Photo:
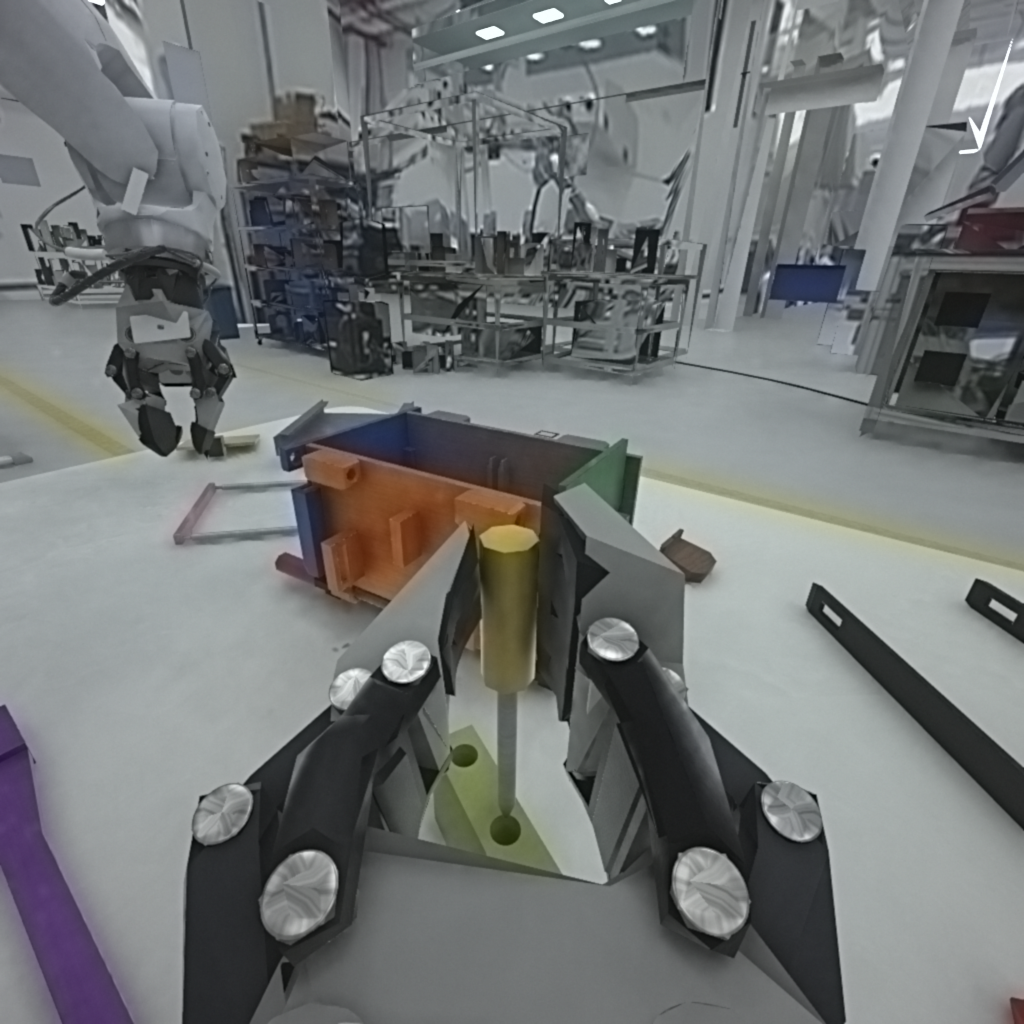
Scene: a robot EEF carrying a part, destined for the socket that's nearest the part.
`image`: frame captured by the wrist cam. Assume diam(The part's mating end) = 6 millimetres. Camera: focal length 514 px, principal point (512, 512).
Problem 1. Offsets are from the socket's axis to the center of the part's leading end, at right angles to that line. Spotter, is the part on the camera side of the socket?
No
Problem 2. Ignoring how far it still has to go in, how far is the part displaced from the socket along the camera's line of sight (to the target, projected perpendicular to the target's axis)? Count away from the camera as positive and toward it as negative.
+3.7 mm
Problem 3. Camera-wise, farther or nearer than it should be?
Farther
